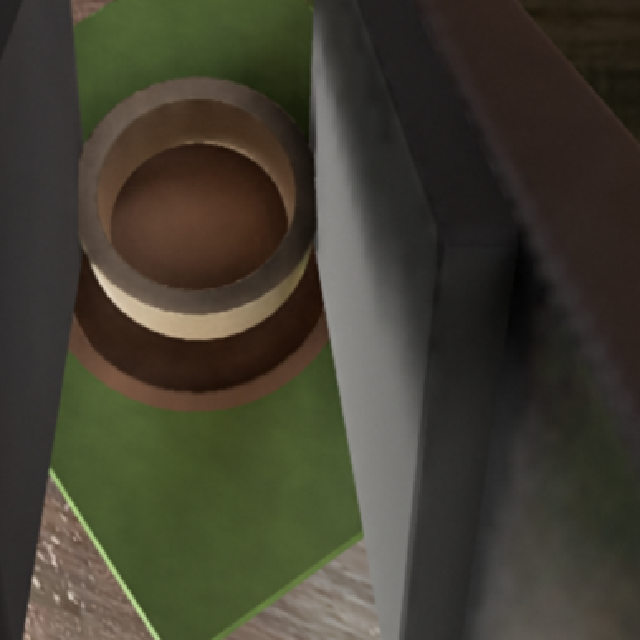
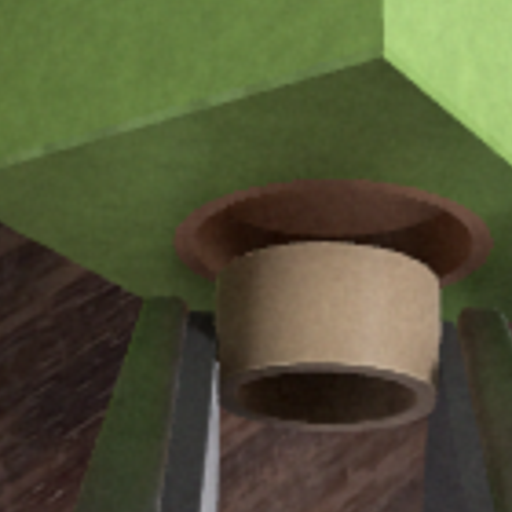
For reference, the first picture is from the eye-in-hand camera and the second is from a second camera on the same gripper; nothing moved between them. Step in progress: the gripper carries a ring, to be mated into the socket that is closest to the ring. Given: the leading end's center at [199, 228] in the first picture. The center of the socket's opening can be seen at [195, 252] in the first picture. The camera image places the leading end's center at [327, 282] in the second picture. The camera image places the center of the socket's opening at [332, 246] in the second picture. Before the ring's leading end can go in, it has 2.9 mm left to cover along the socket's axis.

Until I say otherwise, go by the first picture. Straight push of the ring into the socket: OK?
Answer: Yes. It's lined up and straight, so slide it straight in.
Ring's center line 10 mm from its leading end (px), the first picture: [196, 195]
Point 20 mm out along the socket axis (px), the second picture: [333, 462]
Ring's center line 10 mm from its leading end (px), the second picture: [326, 388]
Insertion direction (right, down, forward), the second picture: [0.03, -0.86, 0.52]
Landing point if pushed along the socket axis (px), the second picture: [326, 253]
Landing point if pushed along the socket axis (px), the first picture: [200, 236]
